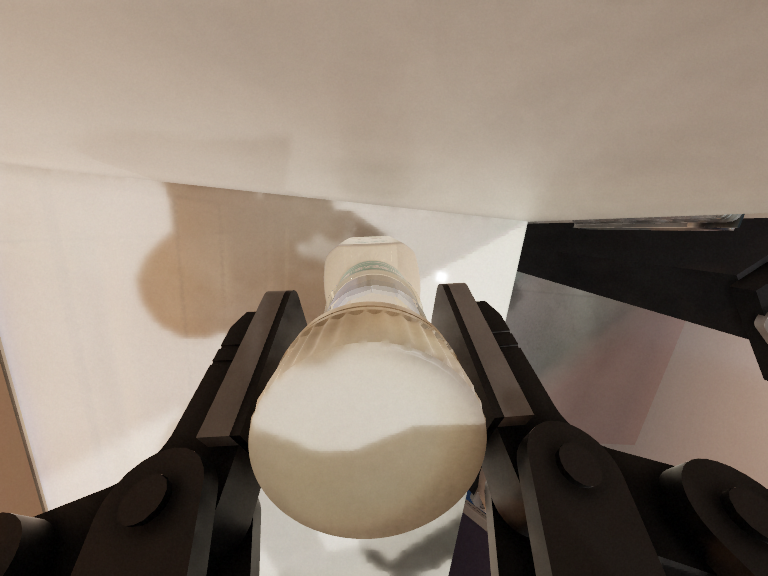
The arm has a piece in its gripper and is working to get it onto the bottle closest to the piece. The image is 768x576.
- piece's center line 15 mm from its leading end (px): (371, 433)
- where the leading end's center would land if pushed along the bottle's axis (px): (370, 333)

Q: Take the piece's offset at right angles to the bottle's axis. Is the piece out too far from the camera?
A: No

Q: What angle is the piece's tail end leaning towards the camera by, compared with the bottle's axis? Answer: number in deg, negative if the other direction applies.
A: 1
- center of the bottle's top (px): (375, 337)
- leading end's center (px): (371, 383)
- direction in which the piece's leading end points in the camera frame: [-0.05, -0.22, 0.97]
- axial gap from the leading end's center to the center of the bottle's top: 28.7 mm

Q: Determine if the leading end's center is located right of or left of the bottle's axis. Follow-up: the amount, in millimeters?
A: left, 1.7 mm

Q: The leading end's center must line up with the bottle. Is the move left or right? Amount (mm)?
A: right, 1.7 mm
